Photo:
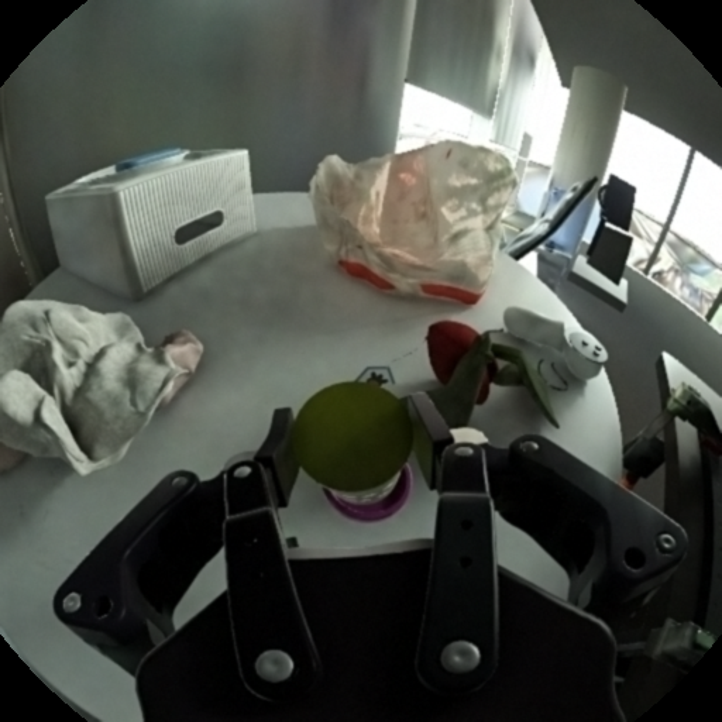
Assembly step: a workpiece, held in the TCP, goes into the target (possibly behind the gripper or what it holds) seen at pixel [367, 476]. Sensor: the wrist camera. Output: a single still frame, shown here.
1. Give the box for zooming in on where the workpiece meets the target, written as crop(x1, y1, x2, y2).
crop(260, 370, 440, 550)
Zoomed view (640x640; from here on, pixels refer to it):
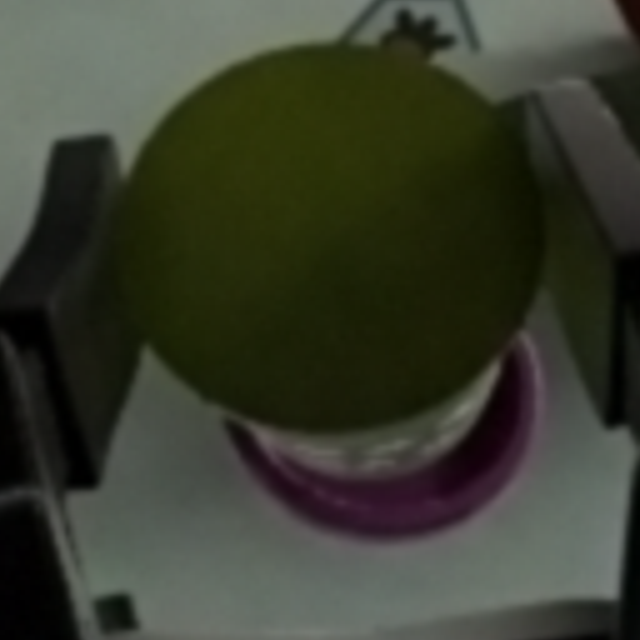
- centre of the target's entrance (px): x=382, y=378
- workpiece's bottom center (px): x=364, y=360
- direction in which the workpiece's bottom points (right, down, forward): [0.04, 0.62, 0.79]
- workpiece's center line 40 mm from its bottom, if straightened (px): x=402, y=211
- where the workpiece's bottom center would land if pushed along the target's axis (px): x=359, y=379
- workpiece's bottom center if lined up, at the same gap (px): x=388, y=359
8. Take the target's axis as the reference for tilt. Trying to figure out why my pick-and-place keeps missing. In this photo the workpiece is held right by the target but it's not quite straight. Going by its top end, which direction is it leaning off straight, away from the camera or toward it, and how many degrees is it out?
Toward the camera, 10°
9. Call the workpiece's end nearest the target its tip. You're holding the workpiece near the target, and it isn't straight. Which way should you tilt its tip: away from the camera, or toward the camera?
toward
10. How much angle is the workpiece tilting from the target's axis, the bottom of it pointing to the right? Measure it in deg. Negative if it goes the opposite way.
+6
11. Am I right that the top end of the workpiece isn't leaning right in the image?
Yes
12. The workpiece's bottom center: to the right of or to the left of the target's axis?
left
